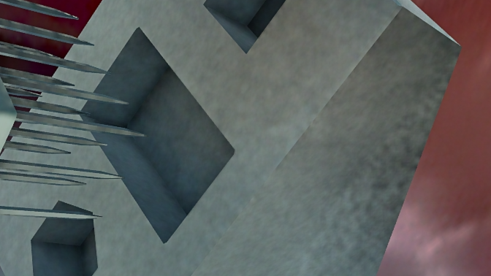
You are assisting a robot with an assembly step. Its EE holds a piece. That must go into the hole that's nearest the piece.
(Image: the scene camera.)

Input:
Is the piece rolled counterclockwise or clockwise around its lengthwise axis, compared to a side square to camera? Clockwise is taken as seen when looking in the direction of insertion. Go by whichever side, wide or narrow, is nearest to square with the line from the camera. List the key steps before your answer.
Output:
Across its leading end, its midline runs from (70, 154) to (111, 72)
Square to the camera, that would run from (82, 165) to (97, 62)
So it's rolled about 33° clockwise
Final answer: Clockwise
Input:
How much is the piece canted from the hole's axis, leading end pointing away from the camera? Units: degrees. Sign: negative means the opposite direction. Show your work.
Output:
Leading end at (90, 114)
10 mm back along its center line: (49, 107)
If it were straight, that would be at (53, 104)
The difference has a component of 3.7 px away from the camera
At about 2.66 px/mm, that's 3.7 / 2.66 = 1.4 mm
Its back end leans asin(1.4 / 10) = 8° that way, so its leading end points towards the camera
Final answer: -8
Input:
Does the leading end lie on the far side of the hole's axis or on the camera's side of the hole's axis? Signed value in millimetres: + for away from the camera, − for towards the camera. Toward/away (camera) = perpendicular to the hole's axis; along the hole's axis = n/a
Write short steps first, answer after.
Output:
Leading end at (90, 114), hole at (150, 131)
Gap along the axis ≈ 19.0 mm
Pushed straight in, it lands at (151, 131)
Its miss has a component of 0.7 px towards the camera
Scale that way ≈ 2.63 px/mm
Offset = 0.7 / 2.63 = 0.3 mm
Final answer: -0.3
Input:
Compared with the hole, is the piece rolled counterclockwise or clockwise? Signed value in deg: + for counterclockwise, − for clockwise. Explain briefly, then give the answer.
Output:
Across its leading end, its midline runs from (70, 154) to (111, 72)
Matched to the hole, that would run from (70, 154) to (110, 71)
So it's rolled about 1° clockwise
Final answer: -1
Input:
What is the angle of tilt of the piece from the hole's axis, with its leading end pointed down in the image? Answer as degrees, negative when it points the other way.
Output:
-6
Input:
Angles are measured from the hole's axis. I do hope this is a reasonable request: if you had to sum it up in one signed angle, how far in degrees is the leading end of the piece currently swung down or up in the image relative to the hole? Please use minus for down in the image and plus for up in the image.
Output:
+6°
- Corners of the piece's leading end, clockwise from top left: (78, 16), (148, 135), (102, 219), (41, 96)
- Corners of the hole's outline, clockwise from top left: (138, 25), (236, 151), (164, 245), (78, 113)
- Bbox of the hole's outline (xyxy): [78, 25, 236, 245]
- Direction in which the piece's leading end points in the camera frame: [0.67, 0.07, 0.74]
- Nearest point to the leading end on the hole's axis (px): (89, 113)
